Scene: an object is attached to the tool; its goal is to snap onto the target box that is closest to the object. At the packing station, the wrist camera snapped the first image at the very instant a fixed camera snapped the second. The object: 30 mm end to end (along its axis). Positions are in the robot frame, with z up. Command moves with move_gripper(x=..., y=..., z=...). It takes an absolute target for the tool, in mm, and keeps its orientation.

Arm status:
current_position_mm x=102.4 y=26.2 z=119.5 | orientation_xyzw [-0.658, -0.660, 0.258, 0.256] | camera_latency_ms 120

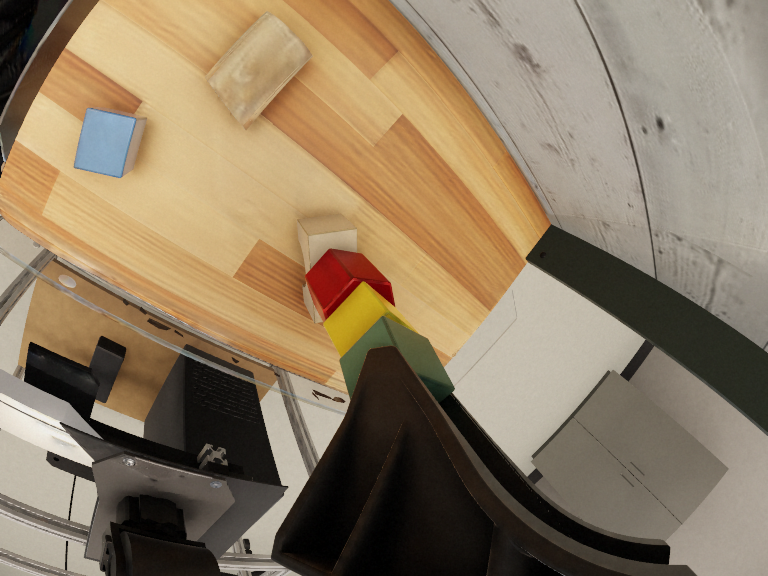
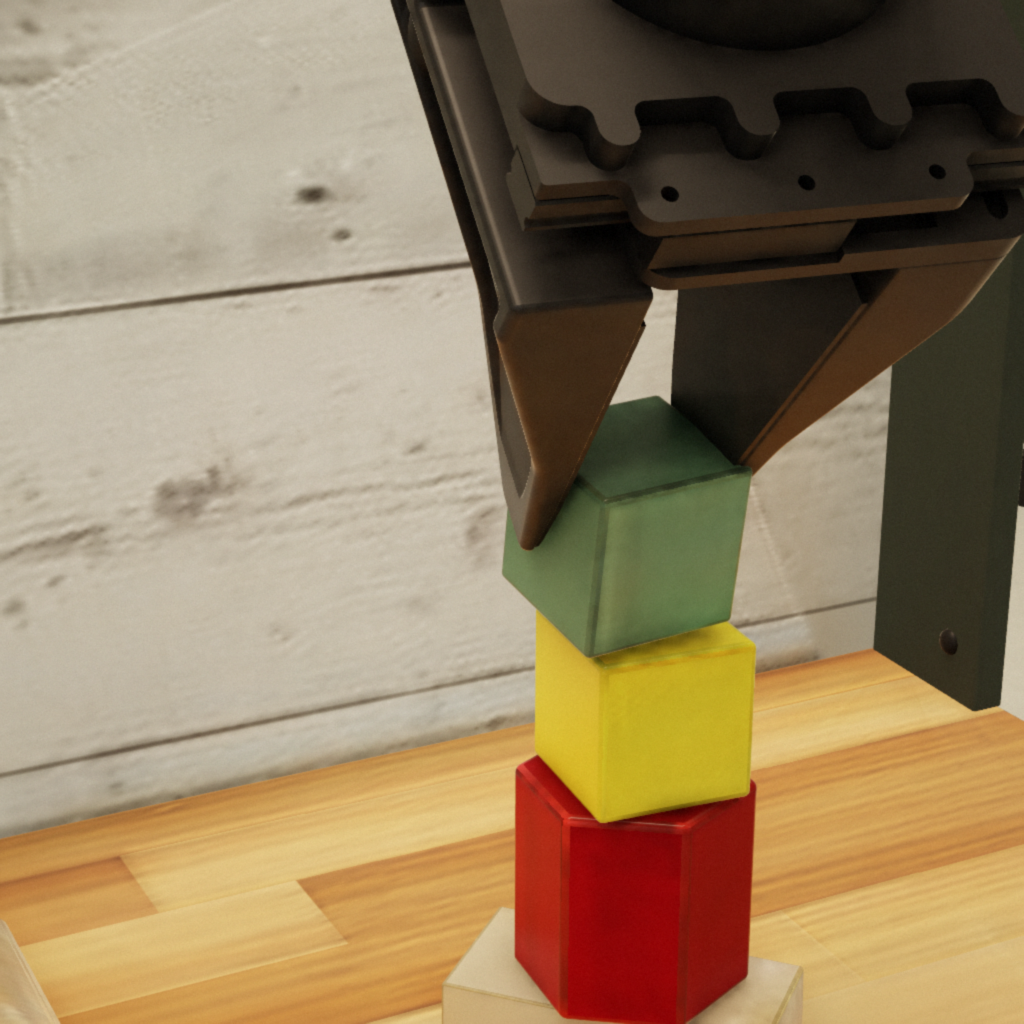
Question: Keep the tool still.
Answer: move_gripper(x=102.4, y=26.2, z=119.5)
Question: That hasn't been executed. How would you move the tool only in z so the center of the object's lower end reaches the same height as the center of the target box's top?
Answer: move_gripper(x=102.4, y=26.2, z=115.0)
